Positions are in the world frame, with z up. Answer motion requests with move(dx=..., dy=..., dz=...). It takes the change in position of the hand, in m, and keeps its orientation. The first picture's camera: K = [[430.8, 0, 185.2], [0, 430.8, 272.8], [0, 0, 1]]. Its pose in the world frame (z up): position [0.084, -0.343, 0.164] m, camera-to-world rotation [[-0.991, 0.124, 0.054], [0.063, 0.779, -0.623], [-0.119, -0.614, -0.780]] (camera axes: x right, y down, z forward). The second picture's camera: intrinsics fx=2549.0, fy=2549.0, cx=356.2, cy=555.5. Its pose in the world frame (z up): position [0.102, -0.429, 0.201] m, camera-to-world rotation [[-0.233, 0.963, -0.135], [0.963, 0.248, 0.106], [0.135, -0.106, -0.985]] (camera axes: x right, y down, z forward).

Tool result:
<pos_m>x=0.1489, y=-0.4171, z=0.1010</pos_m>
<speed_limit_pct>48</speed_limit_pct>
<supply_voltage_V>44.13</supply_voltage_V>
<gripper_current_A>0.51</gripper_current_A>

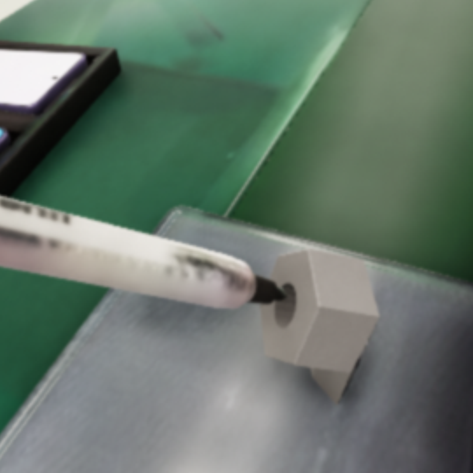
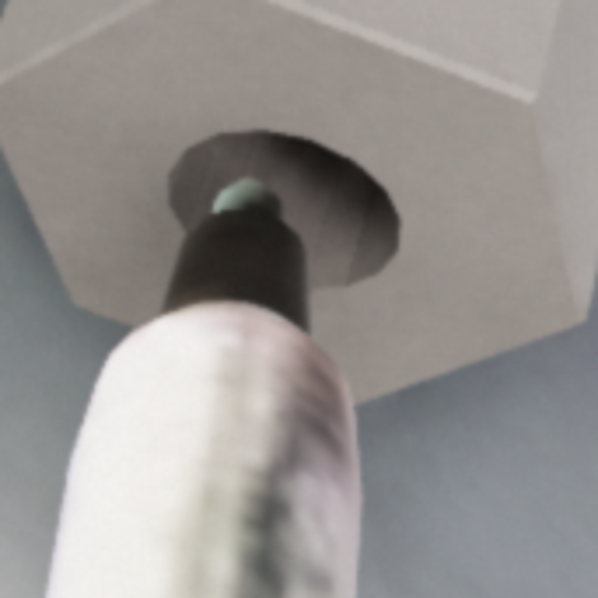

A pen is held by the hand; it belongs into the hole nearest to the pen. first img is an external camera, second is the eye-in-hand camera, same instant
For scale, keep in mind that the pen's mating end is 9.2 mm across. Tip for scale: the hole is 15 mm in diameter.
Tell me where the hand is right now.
x=0.1489, y=-0.4171, z=0.1010
